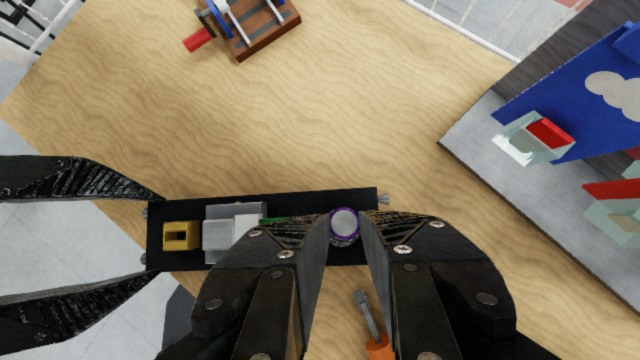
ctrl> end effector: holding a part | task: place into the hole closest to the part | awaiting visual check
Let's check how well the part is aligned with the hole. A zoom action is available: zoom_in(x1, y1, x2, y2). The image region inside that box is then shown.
zoom_in(290, 160, 390, 260)
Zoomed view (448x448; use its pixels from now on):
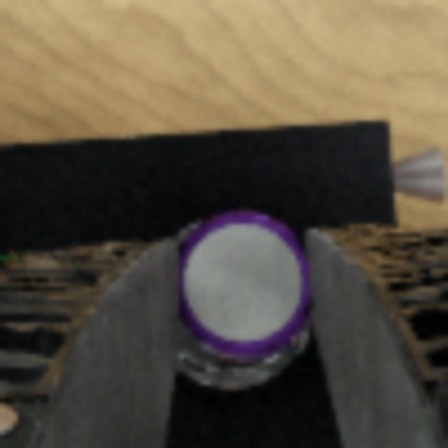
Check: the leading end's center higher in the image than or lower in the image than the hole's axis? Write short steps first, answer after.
Leading end at (244, 292), hole at (229, 302)
Gap along the axis ≈ 2.7 mm
Pushed straight in, it lands at (244, 291)
Its miss has a component of 10.9 px up in the image
Scale that way ≈ 7.48 px/mm
Offset = 10.9 / 7.48 = 1.5 mm
Answer: higher
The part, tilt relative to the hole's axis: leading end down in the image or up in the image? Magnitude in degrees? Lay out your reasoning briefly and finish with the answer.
Leading end at (244, 292)
10 mm back along its center line: (242, 281)
If it were straight, that would be at (244, 296)
The difference has a component of 15.0 px up in the image
At about 8.14 px/mm, that's 15.0 / 8.14 = 1.8 mm
Its back end leans asin(1.8 / 10) = 10° that way, so its leading end points down in the image
Answer: down, 10°
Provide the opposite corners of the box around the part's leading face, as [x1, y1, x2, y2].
[177, 225, 312, 361]
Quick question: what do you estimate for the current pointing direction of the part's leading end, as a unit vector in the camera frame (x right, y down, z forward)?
[0.12, 0.30, 0.94]
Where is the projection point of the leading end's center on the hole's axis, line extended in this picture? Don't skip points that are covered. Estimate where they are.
(229, 303)
